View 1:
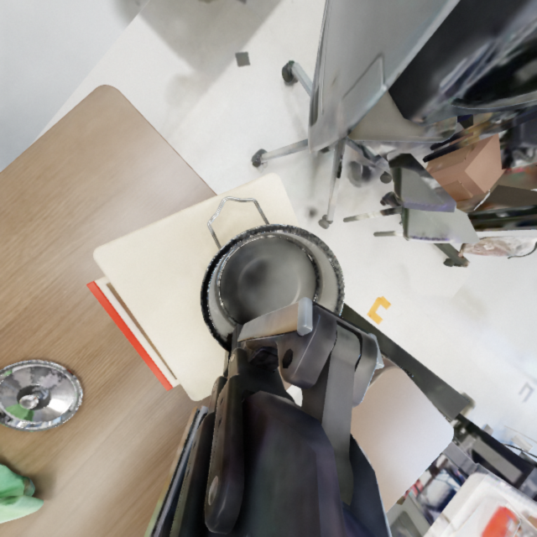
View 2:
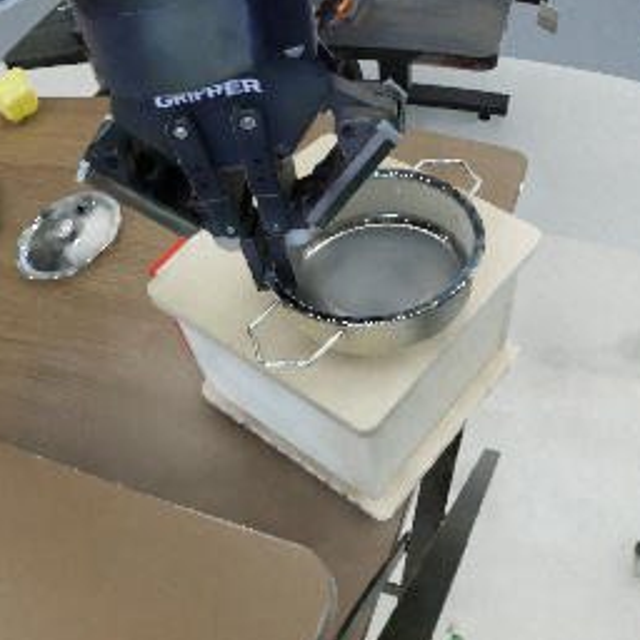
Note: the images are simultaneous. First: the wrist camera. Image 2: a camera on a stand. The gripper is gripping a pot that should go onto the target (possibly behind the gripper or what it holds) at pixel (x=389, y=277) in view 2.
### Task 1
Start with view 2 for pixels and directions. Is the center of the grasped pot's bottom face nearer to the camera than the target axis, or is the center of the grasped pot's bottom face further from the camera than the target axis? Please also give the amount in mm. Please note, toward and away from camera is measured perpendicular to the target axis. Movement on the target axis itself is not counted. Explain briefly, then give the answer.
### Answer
View 2: leading end at (378, 282), target at (389, 277)
View 1: leading end at (269, 286), target at (265, 277)
Let g be the gap along the axis, d the offset away from view 2's camera, and s the offset to the right in view 2
s ≈ -5.2 mm
In view 2 it looks -2.4 mm out along the axis: 0.65 g + 0.76 d + 0.01 s = -2.4
In view 1 it looks 7.9 mm out along the axis: 0.26 g - 0.89 d - 0.38 s = 7.9
Solving: g = 3.1 mm, d = -5.7 mm
So: Nearer, 5.7 mm
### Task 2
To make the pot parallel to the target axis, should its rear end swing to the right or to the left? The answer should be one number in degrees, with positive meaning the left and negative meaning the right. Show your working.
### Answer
Leading end at (378, 282)
30 mm back along its center line: (371, 239)
If it were straight, that would be at (375, 240)
The difference has a component of 3.8 px to the left
At about 2.28 px/mm, that's 3.8 / 2.28 = 1.7 mm
Its rear end leans asin(1.7 / 30) = 3° that way, so its leading end points to the right
So: -3
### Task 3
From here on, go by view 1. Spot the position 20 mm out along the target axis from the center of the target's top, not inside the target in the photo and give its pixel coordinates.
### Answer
(270, 282)
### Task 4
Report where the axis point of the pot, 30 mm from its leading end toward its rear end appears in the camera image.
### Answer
(276, 298)
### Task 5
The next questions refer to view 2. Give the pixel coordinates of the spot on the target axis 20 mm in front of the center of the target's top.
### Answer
(387, 249)
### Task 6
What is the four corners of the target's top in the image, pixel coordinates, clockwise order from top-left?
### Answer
(215, 337), (406, 161), (548, 231), (368, 437)
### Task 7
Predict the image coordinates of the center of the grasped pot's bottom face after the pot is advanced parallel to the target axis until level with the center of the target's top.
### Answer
(378, 286)
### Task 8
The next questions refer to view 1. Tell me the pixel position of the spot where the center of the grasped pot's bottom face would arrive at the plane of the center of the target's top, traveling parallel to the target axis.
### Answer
(268, 285)
